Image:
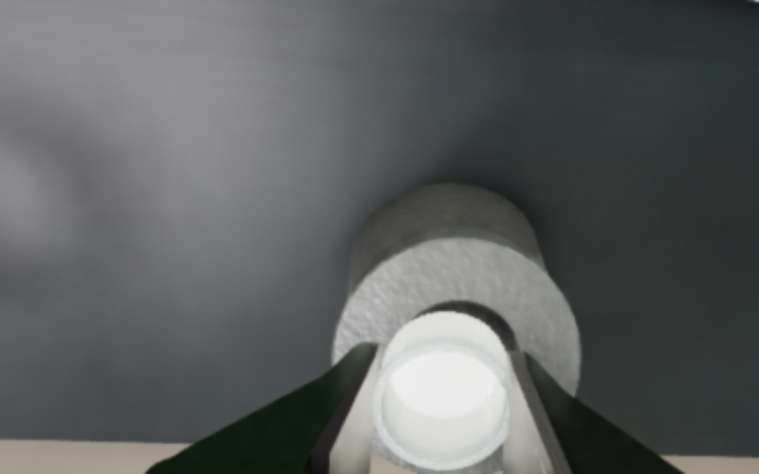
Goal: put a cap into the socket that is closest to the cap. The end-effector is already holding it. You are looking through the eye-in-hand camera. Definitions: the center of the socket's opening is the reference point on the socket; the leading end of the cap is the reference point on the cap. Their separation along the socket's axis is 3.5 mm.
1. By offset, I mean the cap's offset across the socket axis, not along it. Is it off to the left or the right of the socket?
left
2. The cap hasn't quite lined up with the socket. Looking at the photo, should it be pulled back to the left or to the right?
It should be pulled back to the right.
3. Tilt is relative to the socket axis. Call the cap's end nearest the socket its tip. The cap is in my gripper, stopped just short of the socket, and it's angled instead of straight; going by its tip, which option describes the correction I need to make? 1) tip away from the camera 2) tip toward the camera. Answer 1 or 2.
1
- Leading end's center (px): [445, 366]
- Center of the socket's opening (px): [456, 361]
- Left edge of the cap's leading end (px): [383, 371]
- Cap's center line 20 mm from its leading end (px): [443, 405]
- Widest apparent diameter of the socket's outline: 128 px
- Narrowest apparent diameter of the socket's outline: 120 px
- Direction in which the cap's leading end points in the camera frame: [0.03, -0.27, 0.96]
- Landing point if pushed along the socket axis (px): [445, 361]
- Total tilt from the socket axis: 9°
